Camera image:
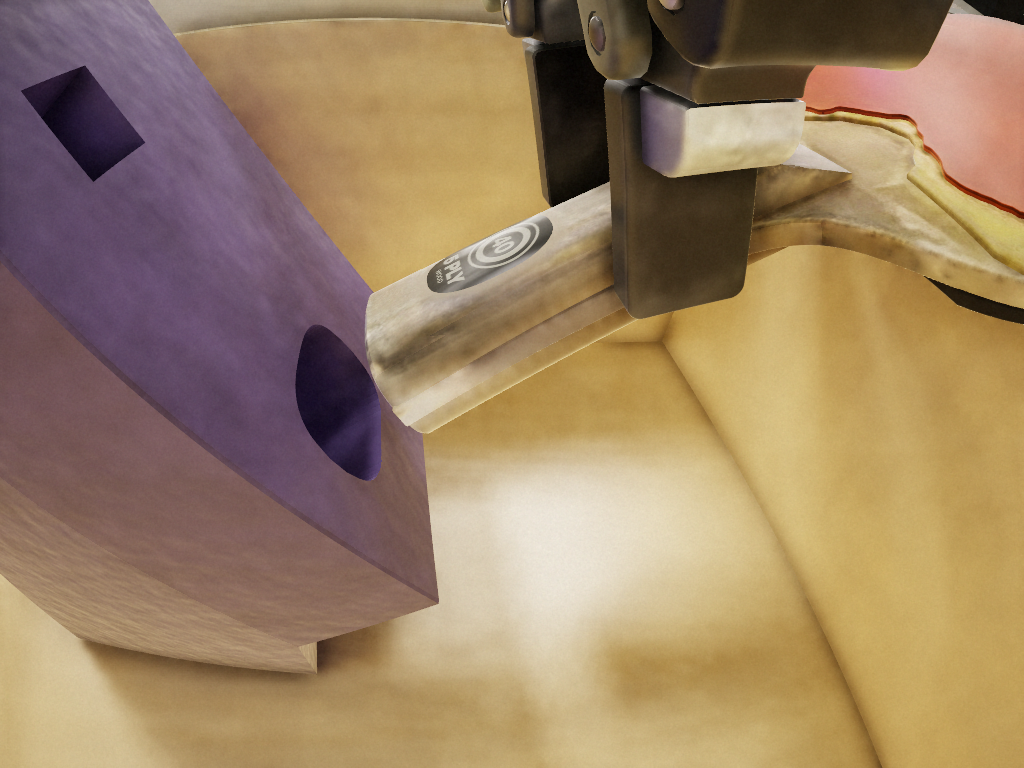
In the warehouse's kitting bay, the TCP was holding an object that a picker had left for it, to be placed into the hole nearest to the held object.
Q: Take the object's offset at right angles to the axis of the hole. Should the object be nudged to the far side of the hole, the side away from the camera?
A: No

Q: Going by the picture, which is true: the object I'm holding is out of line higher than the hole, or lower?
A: higher
